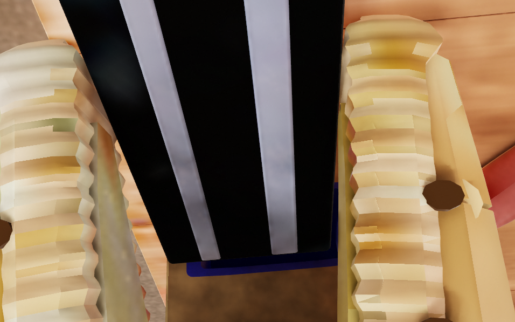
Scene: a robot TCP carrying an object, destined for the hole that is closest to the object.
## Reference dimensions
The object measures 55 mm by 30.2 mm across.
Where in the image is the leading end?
(247, 221)

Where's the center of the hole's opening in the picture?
(273, 227)

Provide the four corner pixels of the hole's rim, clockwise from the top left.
(199, 200), (340, 187), (354, 257), (200, 270)

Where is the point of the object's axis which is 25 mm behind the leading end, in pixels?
(240, 180)

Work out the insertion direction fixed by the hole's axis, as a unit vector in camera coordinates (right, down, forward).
[0.06, 0.61, 0.79]

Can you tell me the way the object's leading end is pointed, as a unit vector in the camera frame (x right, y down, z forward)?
[0.09, 0.59, 0.80]

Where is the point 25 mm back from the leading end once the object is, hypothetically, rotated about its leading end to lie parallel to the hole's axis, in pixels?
(242, 179)

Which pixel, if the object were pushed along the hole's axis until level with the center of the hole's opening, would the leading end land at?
(249, 244)

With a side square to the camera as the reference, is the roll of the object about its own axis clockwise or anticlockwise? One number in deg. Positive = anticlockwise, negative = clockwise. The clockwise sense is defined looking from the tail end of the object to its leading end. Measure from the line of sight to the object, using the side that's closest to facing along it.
-5

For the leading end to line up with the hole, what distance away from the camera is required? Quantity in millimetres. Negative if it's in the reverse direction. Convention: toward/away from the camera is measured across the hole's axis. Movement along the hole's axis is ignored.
6

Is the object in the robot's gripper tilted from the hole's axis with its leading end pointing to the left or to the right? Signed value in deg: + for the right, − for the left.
1

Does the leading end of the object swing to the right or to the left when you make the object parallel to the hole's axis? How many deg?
1° left

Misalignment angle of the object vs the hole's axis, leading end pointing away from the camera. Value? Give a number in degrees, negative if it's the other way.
1

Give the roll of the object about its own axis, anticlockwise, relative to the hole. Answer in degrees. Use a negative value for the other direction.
-1
